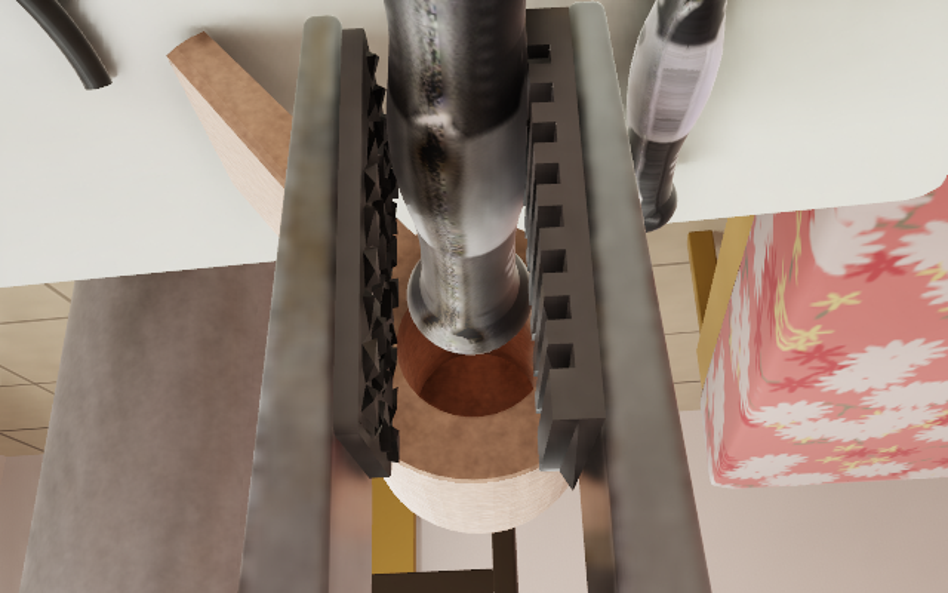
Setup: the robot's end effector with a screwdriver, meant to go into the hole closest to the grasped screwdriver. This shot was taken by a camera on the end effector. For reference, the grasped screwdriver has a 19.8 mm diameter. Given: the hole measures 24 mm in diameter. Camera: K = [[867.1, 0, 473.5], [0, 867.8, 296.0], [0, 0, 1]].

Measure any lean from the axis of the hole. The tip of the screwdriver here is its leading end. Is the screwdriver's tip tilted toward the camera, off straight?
No.
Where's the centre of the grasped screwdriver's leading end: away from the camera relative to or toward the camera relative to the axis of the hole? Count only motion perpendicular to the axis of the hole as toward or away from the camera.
Away
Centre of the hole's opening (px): (473, 342)
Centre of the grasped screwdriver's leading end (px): (470, 299)
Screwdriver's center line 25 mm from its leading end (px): (466, 232)
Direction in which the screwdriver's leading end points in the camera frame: [0.02, 0.36, 0.93]
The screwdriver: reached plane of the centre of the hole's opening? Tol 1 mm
Yes
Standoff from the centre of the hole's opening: 0.8 mm
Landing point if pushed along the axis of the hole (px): (470, 301)
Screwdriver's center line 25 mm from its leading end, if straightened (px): (465, 222)
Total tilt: 3°
